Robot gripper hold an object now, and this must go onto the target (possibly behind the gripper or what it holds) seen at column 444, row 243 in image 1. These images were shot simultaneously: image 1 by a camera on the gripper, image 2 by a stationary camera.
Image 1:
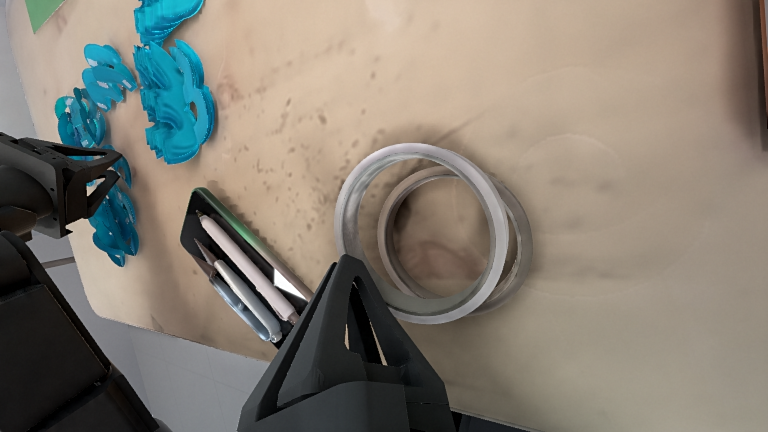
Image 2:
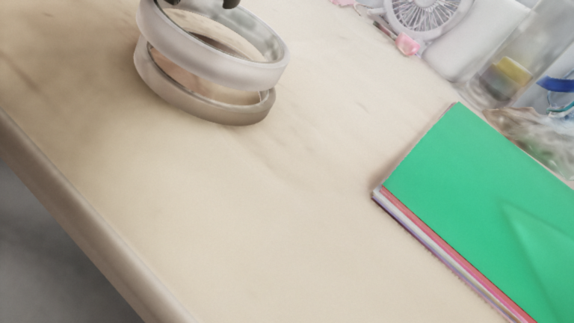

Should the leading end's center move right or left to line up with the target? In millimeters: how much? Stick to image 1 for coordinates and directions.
right, 14 mm

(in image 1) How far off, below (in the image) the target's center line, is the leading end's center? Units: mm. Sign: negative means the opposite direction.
-7

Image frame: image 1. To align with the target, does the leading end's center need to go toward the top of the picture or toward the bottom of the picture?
down

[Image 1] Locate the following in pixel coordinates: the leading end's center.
[417, 230]

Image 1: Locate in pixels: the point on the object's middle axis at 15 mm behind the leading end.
[406, 236]

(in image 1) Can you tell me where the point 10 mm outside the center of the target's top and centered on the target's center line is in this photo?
[439, 248]

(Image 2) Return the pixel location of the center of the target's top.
[212, 66]

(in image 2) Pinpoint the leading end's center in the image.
[212, 44]

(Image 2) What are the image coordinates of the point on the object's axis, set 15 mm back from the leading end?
[221, 23]

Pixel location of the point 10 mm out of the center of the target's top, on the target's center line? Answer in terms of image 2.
[218, 51]

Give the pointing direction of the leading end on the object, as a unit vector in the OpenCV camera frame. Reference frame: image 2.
[-0.47, 0.71, 0.53]

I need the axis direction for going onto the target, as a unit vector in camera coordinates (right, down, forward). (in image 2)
[-0.46, 0.70, 0.54]

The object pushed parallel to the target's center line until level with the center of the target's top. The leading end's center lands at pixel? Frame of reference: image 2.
[209, 52]

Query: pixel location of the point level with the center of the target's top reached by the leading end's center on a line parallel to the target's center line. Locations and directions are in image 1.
[421, 228]

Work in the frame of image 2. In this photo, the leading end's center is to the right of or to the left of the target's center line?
left

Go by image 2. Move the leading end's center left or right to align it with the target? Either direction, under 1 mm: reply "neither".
right
